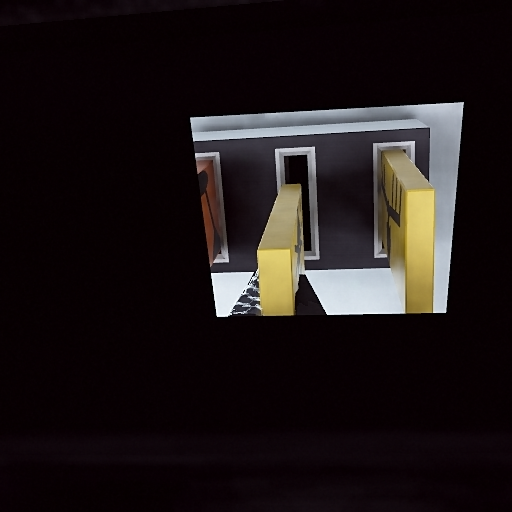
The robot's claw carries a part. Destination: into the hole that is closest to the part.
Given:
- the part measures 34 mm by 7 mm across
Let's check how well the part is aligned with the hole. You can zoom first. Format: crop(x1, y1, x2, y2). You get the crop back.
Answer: crop(130, 80, 440, 390)
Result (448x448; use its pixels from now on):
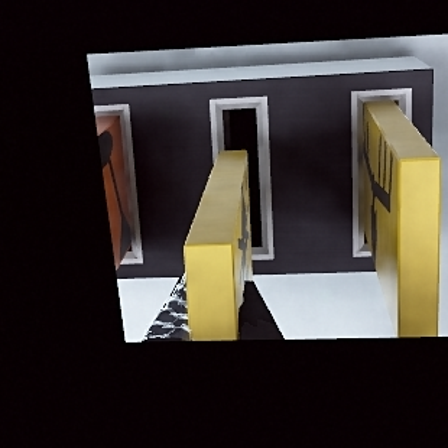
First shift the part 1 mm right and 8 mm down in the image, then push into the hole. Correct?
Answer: Not yet. That move goes the wrong way. Tilt the part's tail end 3° down in the image, pivoting on its leading end. Move the part 1 mm right and 8 mm up in the image. Then guide it straight in.
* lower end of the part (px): (235, 218)
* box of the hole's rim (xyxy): [216, 104, 266, 254]
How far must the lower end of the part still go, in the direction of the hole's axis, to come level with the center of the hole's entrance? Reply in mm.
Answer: Hard to tell from nearly end-on: about 0 to 11 mm. A look from the side would settle it.
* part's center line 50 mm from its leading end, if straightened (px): (220, 288)
